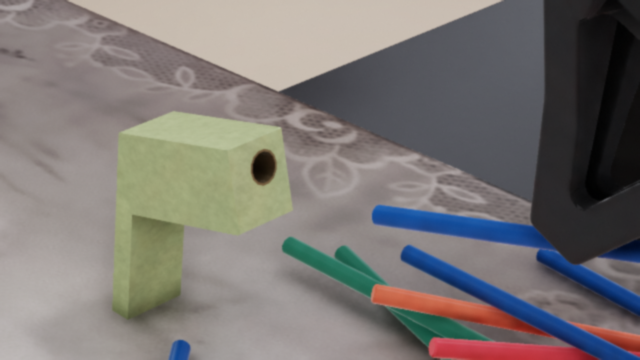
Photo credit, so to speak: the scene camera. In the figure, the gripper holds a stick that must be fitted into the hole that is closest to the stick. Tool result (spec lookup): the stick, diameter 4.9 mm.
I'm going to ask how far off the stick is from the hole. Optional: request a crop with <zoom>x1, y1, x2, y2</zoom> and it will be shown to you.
<zoom>210, 50, 520, 360</zoom>
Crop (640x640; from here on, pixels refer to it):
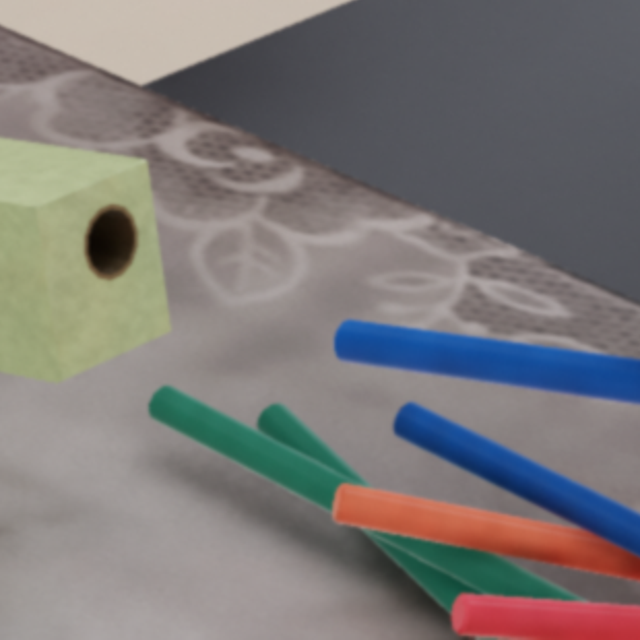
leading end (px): (344, 340)
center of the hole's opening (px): (111, 242)
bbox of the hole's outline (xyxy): [87, 209, 134, 274]
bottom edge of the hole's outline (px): (105, 274)
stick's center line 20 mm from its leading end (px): (491, 361)
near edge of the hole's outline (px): (88, 237)
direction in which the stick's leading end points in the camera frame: [-0.78, -0.10, 0.62]
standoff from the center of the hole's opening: 31 mm
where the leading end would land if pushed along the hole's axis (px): (143, 304)
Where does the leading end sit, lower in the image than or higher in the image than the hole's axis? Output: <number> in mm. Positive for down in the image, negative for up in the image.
6
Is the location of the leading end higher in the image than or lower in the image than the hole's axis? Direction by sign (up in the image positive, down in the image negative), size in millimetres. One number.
-6
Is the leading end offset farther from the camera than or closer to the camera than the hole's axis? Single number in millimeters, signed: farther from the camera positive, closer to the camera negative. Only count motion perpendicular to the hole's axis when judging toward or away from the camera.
7
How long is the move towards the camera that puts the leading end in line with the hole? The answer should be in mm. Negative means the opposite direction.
7
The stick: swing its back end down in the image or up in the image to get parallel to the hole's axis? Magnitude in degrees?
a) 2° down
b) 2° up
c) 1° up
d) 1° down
a
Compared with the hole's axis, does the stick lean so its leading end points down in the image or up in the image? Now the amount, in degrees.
2° down
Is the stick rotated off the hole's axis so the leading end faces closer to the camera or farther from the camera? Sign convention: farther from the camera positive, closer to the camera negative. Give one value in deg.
-5
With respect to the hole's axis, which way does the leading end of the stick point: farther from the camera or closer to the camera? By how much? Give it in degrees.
5° closer
